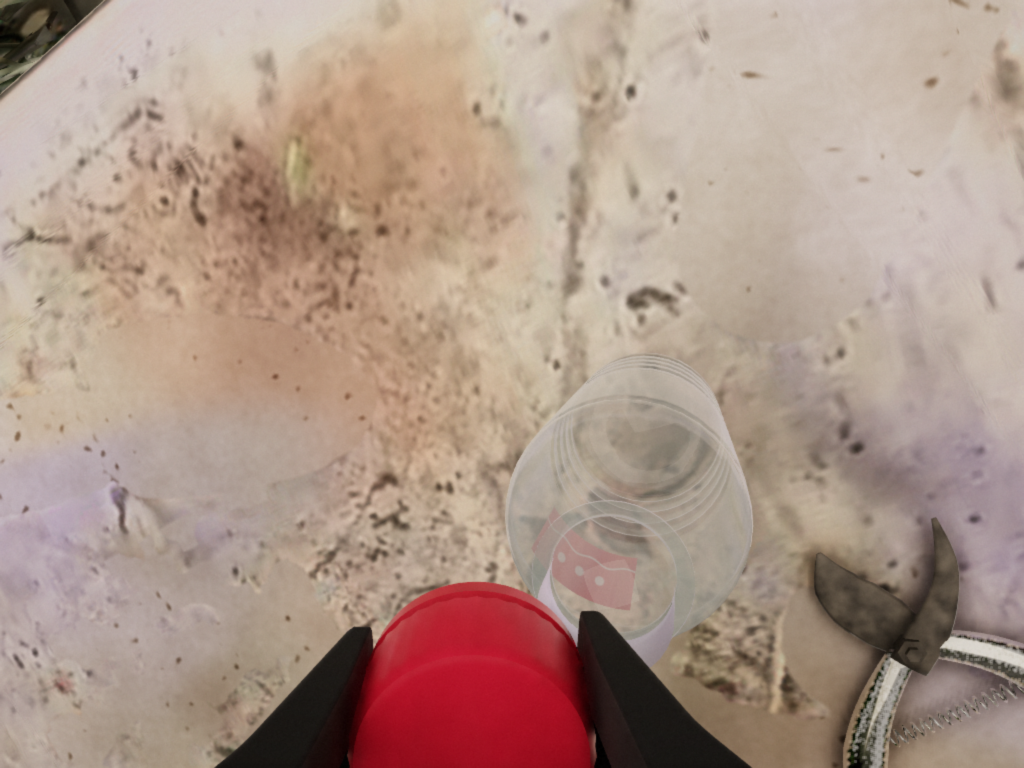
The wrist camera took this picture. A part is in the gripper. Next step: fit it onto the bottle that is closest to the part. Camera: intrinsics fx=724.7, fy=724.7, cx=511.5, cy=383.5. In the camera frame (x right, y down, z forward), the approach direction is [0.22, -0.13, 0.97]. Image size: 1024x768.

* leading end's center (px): [476, 681]
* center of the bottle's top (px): [603, 615]
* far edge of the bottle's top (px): [581, 674]
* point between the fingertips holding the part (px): [475, 650]
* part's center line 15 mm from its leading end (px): [472, 749]
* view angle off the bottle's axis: 26°
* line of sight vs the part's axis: 32°
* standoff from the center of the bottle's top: 28.7 mm
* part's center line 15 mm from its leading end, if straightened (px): [444, 743]
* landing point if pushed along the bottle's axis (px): [517, 600]

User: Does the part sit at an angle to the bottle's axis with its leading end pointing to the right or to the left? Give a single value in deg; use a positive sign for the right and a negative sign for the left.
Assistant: -14

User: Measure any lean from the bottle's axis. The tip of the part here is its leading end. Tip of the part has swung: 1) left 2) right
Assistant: 1

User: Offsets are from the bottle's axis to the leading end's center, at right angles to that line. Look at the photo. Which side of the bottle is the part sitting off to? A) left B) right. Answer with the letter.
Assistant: A
